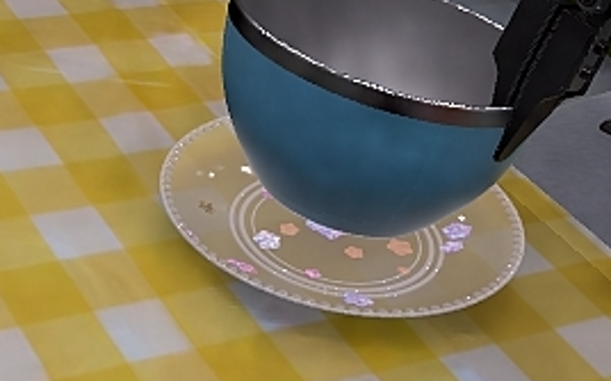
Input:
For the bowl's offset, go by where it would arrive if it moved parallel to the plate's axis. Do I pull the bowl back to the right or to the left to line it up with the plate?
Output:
right
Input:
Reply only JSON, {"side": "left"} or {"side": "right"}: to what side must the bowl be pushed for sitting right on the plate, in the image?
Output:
{"side": "right"}
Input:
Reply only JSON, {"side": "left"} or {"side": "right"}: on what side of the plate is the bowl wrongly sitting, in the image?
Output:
{"side": "left"}
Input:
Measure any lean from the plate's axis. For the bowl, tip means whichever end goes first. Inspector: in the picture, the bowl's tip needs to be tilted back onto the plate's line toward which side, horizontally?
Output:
Right
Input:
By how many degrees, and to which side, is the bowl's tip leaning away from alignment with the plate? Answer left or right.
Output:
5.3 degrees, left
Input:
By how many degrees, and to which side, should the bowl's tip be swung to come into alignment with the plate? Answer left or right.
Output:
5.3 degrees, right
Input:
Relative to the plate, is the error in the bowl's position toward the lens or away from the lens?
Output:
Toward the lens
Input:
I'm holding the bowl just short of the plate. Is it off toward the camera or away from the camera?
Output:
It's off toward the camera.
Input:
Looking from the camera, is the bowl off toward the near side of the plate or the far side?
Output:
Near side
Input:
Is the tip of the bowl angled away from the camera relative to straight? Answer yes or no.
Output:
no
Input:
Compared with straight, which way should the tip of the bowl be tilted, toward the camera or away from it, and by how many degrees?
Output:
Away from the camera, 6.2°
